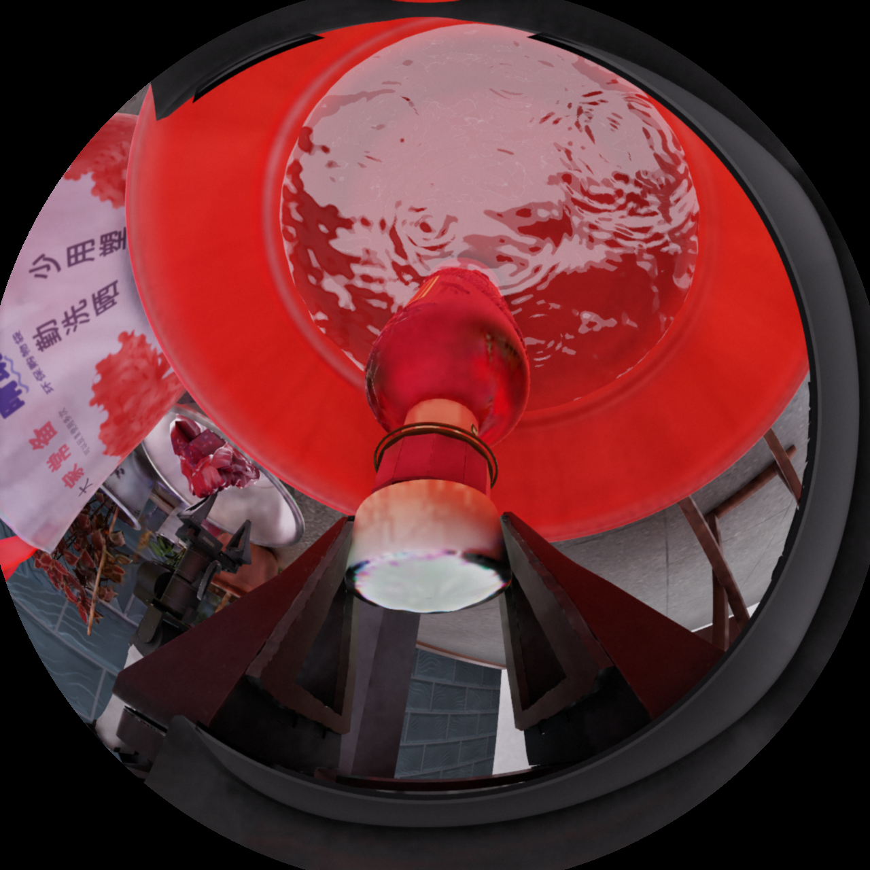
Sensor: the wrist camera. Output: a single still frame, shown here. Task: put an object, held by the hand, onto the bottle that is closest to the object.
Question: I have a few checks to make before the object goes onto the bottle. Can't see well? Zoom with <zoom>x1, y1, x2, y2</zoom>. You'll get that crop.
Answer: <zoom>310, 410, 530, 630</zoom>
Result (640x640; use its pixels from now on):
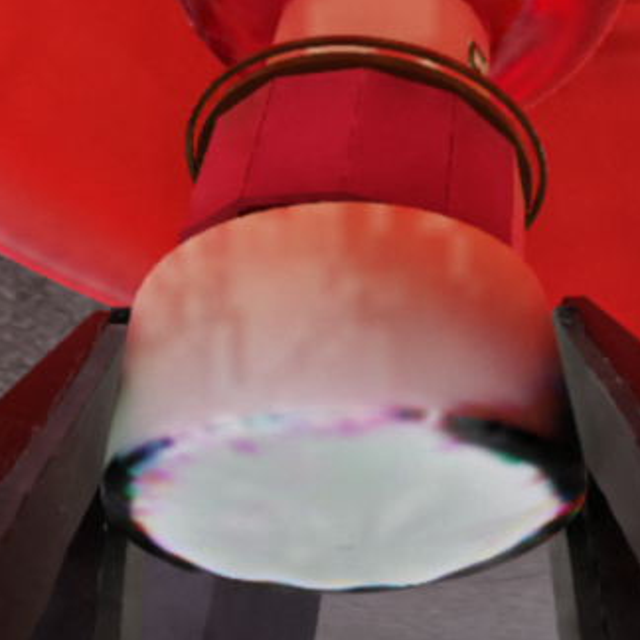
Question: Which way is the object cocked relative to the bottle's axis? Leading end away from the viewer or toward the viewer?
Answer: Away
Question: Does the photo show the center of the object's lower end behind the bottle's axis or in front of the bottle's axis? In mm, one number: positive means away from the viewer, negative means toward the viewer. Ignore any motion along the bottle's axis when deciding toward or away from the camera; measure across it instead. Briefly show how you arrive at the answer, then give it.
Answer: Leading end at (340, 337), bottle at (343, 307)
Gap along the axis ≈ 4.1 mm
Pushed straight on, it lands at (345, 306)
Its miss has a component of 1.5 px toward the viewer
Scale that way ≈ 4.76 px/mm
Offset = 1.5 / 4.76 = 0.3 mm
=> -0.3
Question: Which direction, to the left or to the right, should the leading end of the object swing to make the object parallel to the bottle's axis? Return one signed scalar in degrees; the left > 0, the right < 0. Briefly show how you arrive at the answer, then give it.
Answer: Leading end at (340, 337)
20 mm back along its center line: (343, 503)
If it were straight, that would be at (312, 505)
The difference has a component of 29.8 px to the right
At about 10.31 px/mm, that's 29.8 / 10.31 = 2.9 mm
Its tail end leans asin(2.9 / 20) = 8° that way, so its leading end points to the left
=> -8
